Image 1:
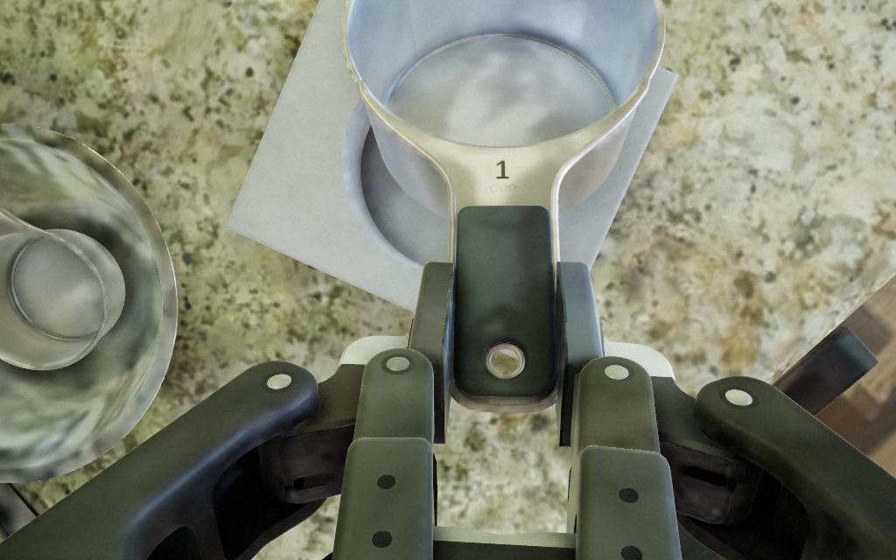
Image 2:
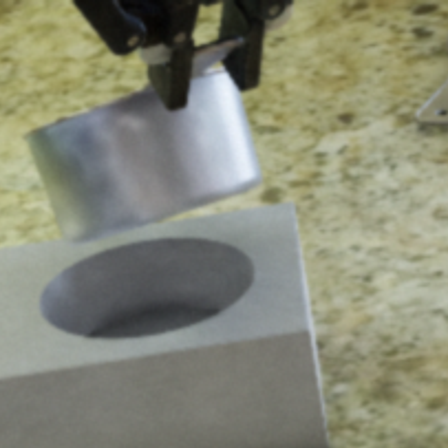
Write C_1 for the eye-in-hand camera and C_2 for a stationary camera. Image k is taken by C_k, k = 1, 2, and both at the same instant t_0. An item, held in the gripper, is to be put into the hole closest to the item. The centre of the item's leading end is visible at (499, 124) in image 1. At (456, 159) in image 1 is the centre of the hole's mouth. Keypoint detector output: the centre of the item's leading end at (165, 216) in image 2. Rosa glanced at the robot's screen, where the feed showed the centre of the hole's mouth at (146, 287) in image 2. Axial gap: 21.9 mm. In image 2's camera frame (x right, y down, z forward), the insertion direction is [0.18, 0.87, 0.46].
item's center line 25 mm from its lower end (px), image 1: (500, 72)
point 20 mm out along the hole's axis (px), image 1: (451, 151)
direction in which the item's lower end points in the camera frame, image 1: [0.05, 0.43, 0.90]
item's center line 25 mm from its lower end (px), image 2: (145, 154)
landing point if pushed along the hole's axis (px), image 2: (174, 267)
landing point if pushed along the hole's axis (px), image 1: (500, 136)

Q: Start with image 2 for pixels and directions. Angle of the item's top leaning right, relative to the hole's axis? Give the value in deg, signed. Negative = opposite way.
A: -7

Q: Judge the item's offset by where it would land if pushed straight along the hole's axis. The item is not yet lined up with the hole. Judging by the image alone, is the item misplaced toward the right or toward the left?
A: Toward the right

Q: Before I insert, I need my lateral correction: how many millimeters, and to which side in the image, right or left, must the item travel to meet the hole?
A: 12 mm, left

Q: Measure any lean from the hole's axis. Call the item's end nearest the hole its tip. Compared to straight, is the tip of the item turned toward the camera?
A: Yes

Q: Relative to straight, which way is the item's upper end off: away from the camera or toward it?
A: Its upper end is off away from the camera.

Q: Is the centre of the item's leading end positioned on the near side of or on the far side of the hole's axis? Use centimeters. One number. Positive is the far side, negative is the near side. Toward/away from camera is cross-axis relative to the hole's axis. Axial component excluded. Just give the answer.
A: 1.3

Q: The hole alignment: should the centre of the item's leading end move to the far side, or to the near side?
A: near side

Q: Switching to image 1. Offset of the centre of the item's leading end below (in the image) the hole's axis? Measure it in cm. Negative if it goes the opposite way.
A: -0.8

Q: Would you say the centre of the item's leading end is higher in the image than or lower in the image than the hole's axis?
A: higher
